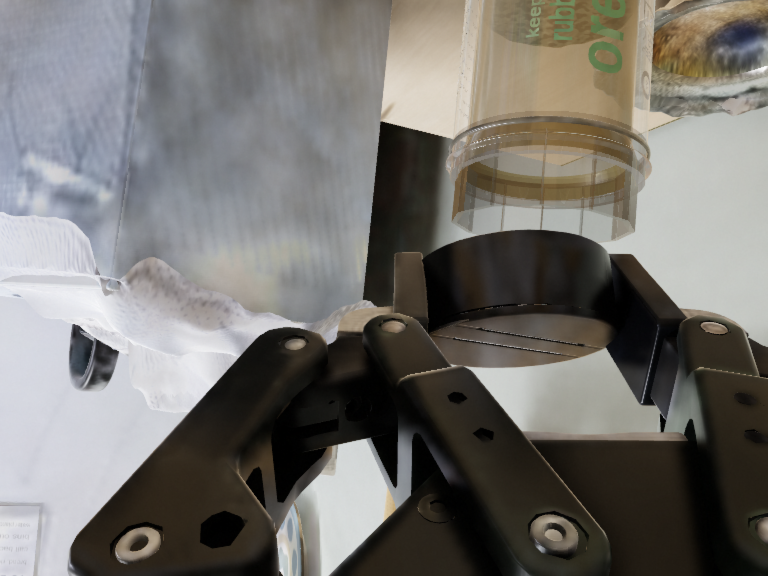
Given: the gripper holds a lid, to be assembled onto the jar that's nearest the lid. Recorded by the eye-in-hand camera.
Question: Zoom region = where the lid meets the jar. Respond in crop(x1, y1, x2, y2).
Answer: crop(310, 60, 720, 470)
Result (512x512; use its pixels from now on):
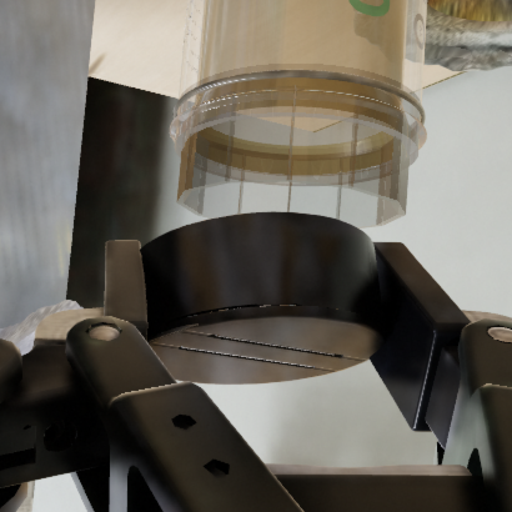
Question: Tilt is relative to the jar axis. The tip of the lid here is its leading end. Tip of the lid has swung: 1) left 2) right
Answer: 1
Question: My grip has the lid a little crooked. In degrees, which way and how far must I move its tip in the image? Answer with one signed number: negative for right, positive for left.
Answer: -9°
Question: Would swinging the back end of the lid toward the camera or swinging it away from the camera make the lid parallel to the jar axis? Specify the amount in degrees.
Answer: away, 13°
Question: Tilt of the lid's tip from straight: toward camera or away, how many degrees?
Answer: Away, 13°
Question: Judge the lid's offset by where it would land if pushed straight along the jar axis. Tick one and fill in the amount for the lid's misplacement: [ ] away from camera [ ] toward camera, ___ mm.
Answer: Away from camera, 9.1 mm
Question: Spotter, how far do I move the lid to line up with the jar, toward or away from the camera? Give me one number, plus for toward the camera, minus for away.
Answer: +9.1 mm
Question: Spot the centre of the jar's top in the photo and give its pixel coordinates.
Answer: (287, 209)
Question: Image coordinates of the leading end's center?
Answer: (248, 264)
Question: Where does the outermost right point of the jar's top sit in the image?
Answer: (404, 215)
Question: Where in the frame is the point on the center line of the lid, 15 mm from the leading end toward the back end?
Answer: (254, 332)
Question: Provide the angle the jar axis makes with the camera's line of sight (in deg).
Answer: 77°
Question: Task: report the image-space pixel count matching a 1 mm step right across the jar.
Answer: 5.2
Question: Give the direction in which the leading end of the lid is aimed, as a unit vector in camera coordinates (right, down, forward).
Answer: [-0.01, -0.93, 0.36]
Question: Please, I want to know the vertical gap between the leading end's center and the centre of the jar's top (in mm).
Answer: 10.1 mm
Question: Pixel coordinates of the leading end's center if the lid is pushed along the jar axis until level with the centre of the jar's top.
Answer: (252, 217)
